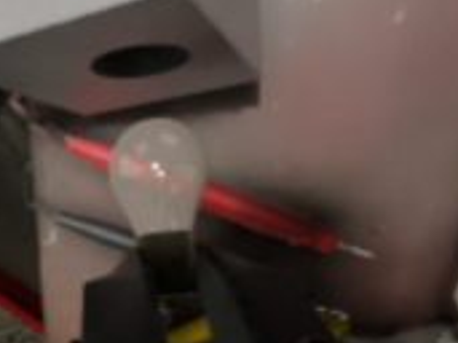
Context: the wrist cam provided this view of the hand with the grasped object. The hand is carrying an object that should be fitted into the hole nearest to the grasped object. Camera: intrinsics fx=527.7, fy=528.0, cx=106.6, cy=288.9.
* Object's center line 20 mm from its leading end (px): [161, 198]
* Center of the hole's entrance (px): [140, 62]
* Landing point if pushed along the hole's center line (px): [149, 60]
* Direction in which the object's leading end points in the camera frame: [-0.09, -1.00, 0.03]
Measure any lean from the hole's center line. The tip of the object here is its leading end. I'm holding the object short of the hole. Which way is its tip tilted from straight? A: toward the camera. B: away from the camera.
B
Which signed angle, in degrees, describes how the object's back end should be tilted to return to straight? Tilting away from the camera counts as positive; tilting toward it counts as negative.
+8°
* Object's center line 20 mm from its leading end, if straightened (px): [159, 200]
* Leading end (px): [153, 121]
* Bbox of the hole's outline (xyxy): [89, 44, 191, 78]
